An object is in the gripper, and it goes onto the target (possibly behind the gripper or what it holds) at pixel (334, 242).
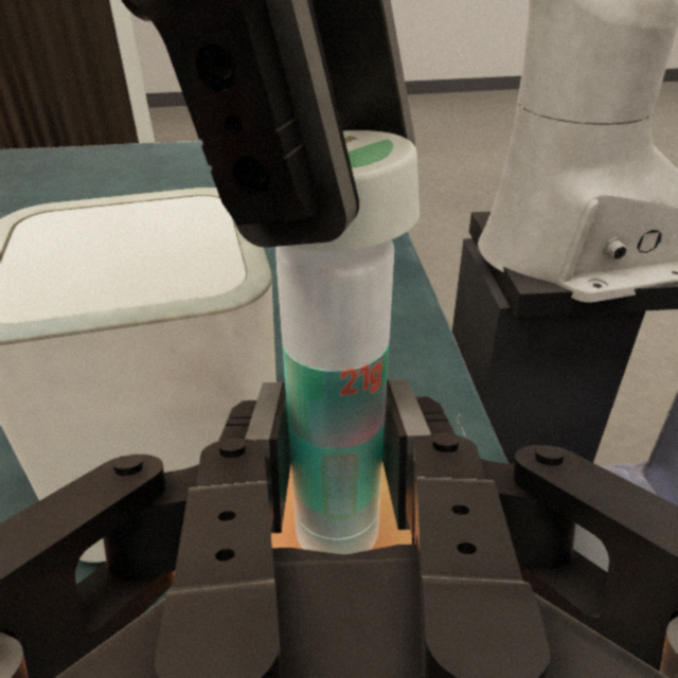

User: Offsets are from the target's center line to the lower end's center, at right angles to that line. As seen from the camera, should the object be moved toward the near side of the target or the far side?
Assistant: near

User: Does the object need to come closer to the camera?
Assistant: Yes.

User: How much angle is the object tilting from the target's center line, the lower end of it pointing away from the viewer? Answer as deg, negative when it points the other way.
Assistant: -3

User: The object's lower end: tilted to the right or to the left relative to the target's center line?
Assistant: Right

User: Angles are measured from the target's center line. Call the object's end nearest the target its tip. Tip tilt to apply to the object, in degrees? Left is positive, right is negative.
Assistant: +5°

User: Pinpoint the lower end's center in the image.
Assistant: (342, 218)

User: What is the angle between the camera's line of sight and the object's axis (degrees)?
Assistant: 68

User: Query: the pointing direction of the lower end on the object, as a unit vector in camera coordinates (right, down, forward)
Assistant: [0.09, 0.83, 0.55]

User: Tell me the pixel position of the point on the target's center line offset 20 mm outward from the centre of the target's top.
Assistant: (333, 145)

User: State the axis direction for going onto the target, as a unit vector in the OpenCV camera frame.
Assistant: [0.01, 0.81, 0.59]

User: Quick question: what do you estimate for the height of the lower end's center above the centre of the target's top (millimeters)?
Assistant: 3.5

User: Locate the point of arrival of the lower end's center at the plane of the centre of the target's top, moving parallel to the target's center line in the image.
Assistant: (342, 233)
